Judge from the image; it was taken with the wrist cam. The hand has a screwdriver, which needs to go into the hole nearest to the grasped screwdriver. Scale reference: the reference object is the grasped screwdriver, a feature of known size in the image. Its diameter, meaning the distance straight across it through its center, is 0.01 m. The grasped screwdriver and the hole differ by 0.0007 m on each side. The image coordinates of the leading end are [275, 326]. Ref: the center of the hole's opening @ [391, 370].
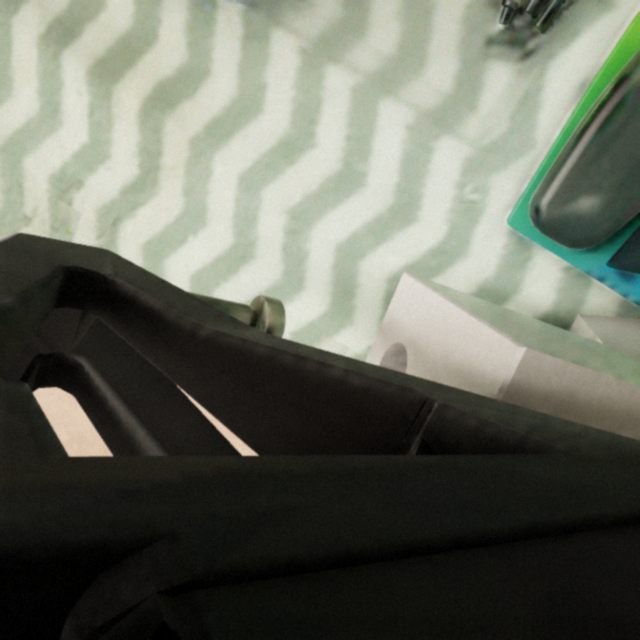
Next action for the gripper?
Swing the screwdriver's rear end 5° toward the top of the picture and 11° further from the camera, pivoting on its leading end. Move the screwdriver 1.6 mm toward the bottom of the picture and 0.8 mm nearer to the camera. Then guide it straight in.
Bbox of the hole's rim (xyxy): [376, 342, 407, 399]
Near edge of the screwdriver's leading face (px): [287, 329]
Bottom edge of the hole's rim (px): [382, 399]
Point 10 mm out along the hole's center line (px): [345, 357]

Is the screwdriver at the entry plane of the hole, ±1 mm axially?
No
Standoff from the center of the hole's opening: 24.5 mm
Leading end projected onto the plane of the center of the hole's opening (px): [391, 362]
